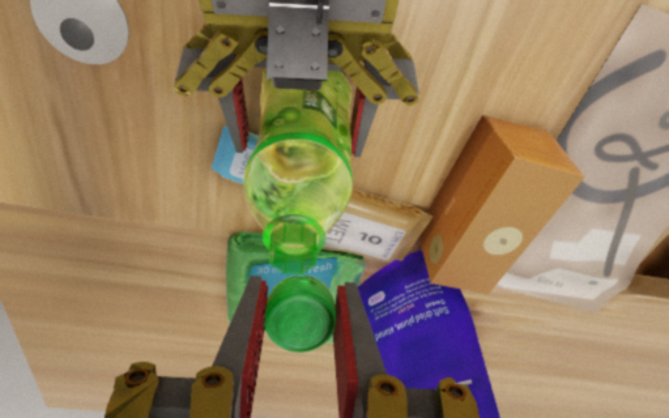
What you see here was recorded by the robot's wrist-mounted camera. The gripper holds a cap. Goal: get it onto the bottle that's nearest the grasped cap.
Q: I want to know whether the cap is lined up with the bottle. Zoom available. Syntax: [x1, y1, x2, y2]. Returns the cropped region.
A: [230, 210, 380, 360]
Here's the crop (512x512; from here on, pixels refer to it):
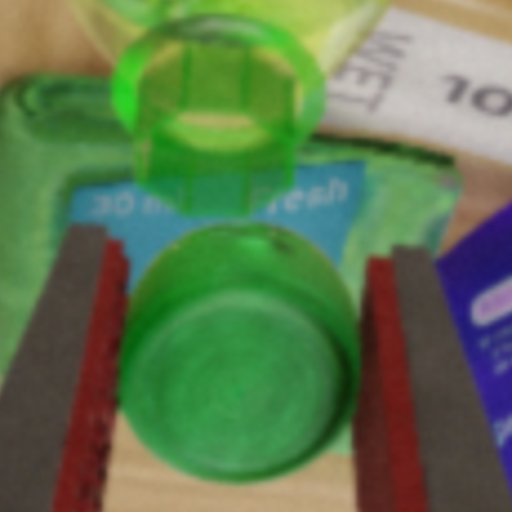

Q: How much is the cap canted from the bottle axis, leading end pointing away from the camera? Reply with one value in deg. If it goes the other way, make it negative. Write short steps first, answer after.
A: If it were straight, the cap would be seen about 52° from end-on
It's seen about 32° from end-on
Its back end leans 52 - 32 = 20° toward the camera, so its leading end points away from the camera
Answer: 20

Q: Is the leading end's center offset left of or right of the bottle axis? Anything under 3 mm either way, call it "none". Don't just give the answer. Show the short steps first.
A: Leading end at (241, 315), bottle at (214, 164)
Gap along the axis ≈ 26.1 mm
Pushed straight on, it lands at (248, 168)
Its miss has a component of 33.8 px right
Scale that way ≈ 7.01 px/mm
Offset = 33.8 / 7.01 = 4.8 mm
Answer: Right
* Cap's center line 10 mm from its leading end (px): (240, 359)
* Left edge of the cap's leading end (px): (132, 311)
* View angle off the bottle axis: 47°
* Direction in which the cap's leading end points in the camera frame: [-0.06, -0.34, 0.94]
